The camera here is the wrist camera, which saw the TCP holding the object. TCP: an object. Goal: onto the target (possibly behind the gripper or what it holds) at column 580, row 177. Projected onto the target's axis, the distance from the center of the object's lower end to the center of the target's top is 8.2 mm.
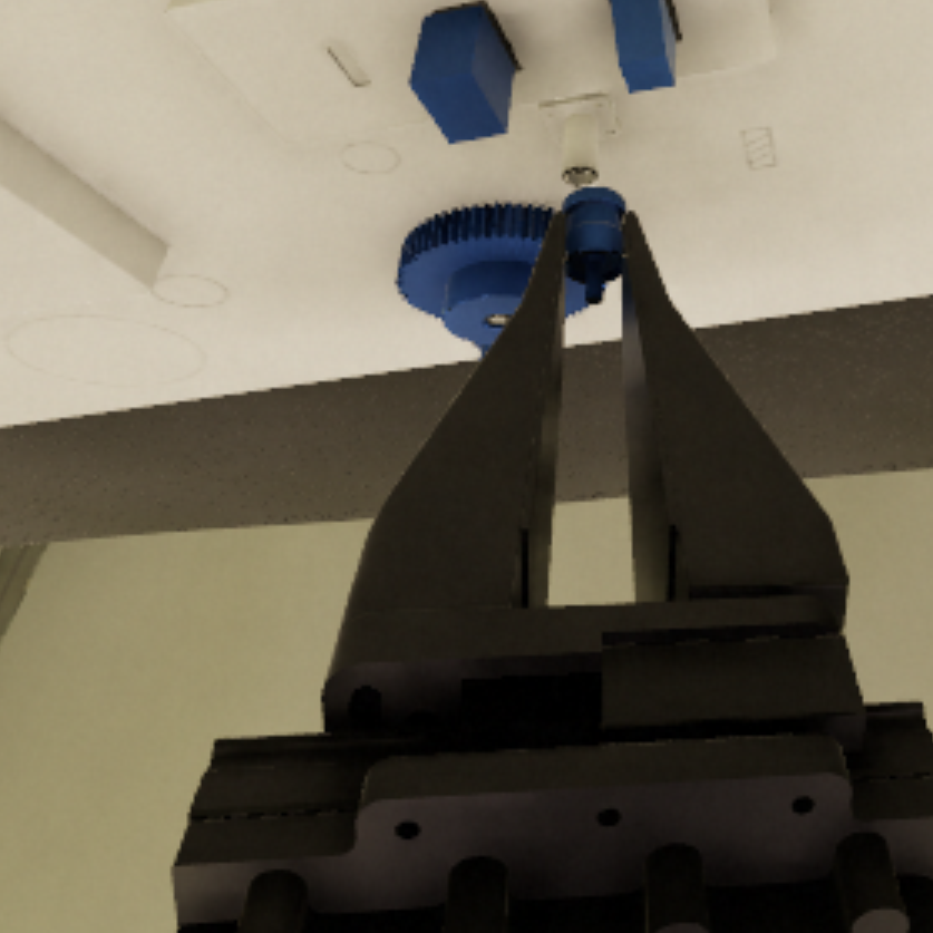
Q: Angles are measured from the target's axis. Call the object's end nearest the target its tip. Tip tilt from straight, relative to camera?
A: 7.1° away from the camera.

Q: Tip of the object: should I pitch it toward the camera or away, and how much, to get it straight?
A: Toward, 7.1°

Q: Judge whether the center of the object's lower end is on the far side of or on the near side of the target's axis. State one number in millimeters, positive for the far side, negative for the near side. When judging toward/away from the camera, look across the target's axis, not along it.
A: -2.4

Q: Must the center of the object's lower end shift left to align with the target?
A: Yes

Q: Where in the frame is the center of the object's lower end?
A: (594, 205)

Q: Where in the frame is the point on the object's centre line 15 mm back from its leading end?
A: (593, 268)

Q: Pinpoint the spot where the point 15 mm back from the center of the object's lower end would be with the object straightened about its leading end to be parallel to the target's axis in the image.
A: (594, 272)

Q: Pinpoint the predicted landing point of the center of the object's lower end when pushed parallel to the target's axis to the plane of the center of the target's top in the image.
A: (594, 172)

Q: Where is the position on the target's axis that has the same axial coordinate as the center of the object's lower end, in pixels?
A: (579, 210)

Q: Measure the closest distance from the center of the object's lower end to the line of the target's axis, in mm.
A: 4.0 mm
